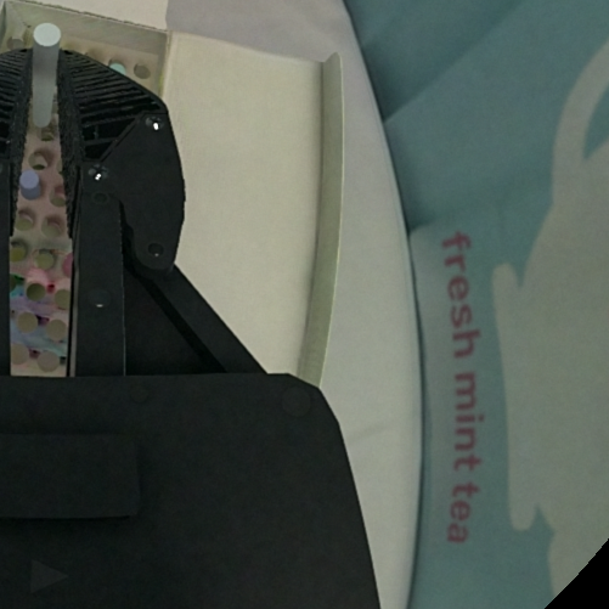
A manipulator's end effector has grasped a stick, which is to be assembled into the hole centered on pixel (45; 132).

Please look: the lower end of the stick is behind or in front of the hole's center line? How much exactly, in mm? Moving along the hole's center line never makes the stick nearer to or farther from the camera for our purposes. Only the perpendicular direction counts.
behind, 4.8 mm
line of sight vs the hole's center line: 20.5°
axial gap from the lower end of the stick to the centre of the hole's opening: 3.1 mm
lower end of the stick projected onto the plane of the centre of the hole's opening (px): (41, 122)
